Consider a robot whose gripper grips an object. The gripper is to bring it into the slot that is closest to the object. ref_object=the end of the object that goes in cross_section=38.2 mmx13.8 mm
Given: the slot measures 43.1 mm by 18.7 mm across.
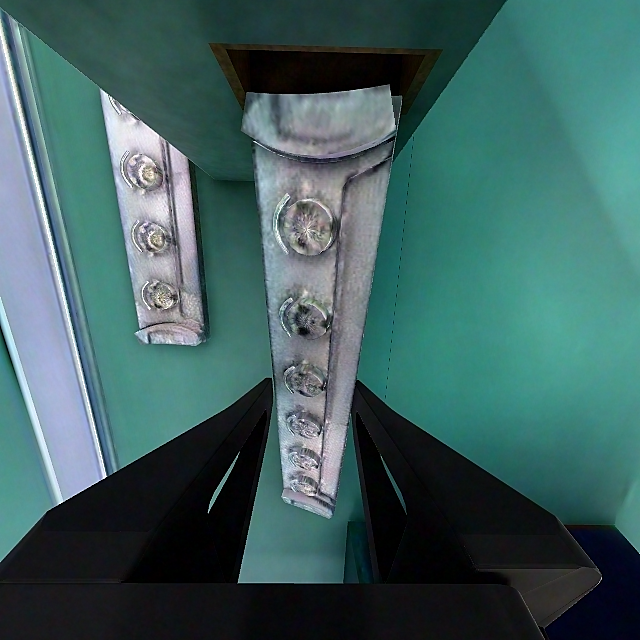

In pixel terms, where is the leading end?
(321, 98)

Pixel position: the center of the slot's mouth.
(324, 85)

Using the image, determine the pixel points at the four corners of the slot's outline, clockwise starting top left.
(225, 49), (425, 54), (397, 111), (251, 107)

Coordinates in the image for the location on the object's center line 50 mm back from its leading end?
(316, 288)

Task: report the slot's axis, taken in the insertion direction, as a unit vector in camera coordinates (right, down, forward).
[0.03, -0.97, -0.24]

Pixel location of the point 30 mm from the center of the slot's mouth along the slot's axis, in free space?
(321, 212)

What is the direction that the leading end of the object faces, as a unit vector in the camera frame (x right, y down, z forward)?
[0.03, -0.86, -0.51]

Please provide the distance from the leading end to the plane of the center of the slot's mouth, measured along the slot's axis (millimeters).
5.0 mm

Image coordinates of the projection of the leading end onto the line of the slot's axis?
(324, 108)

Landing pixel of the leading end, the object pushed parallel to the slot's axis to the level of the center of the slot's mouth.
(321, 73)

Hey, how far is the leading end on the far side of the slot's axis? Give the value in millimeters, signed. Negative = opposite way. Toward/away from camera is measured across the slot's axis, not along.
-3.7

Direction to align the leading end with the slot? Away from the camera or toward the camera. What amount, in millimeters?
away, 3.7 mm

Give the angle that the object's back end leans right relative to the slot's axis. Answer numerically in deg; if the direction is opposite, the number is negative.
0

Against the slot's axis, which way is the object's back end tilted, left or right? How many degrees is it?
0°

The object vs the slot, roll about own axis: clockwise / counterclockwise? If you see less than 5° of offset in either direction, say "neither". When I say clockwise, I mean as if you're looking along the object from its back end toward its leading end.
counterclockwise

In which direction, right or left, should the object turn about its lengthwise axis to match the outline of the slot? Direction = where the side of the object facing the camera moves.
right

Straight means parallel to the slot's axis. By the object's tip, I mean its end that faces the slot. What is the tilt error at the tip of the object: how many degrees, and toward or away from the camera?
17° toward the camera

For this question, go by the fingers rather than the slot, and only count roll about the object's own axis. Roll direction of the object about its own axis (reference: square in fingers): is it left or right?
left

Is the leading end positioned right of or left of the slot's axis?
left

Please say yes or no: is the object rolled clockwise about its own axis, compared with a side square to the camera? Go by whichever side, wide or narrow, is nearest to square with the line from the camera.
no

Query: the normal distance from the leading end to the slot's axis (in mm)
3.8 mm

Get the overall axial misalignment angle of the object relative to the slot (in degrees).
17°
